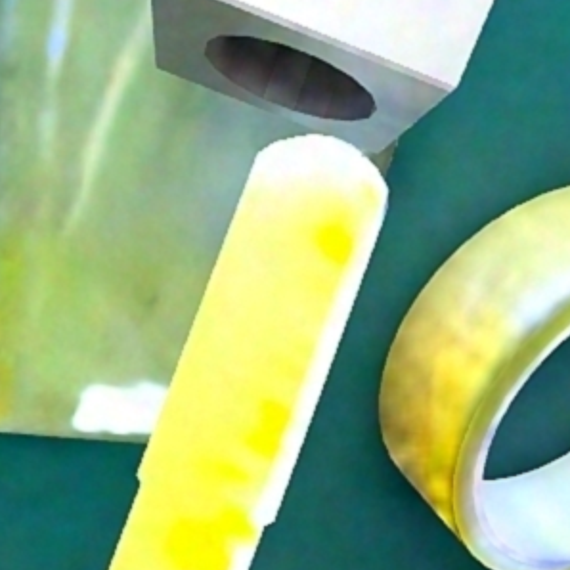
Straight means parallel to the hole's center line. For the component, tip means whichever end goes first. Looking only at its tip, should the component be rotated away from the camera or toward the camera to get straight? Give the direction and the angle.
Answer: Toward the camera, 22°
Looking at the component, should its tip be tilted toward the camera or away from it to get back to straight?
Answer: toward
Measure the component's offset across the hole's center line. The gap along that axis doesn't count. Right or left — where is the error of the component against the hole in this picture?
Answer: Right
